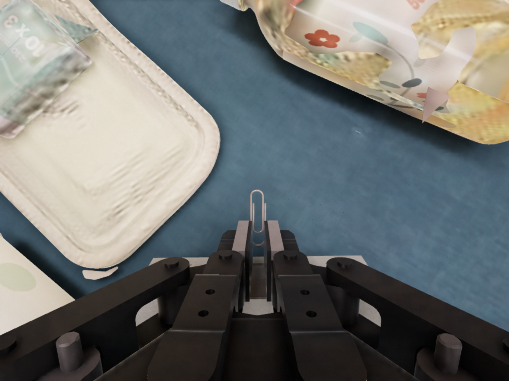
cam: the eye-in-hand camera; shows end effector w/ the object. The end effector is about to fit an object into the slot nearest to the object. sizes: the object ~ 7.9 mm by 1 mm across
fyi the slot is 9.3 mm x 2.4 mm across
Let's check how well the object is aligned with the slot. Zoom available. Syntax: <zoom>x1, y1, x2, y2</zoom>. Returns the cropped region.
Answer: <zoom>190, 170, 310, 290</zoom>
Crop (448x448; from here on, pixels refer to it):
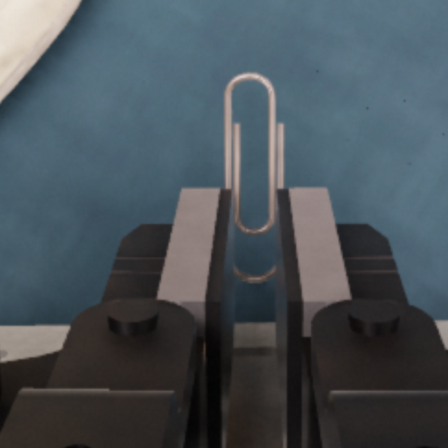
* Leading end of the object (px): (254, 282)
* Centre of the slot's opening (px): (243, 351)
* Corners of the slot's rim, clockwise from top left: (208, 347), (277, 346), (277, 355), (208, 356)
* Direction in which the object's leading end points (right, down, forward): [0.01, 0.99, 0.14]
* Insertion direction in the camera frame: [0.01, 0.96, 0.28]
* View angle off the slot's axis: 60°
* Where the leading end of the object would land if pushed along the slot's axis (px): (255, 345)
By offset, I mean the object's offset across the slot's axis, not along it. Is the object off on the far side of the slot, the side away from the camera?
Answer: Yes
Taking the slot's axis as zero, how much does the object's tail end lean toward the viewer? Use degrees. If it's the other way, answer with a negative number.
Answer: -8
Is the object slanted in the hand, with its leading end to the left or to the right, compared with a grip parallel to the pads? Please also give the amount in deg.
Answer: 0°
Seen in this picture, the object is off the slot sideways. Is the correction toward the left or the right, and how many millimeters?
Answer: Toward the left, 1.7 mm
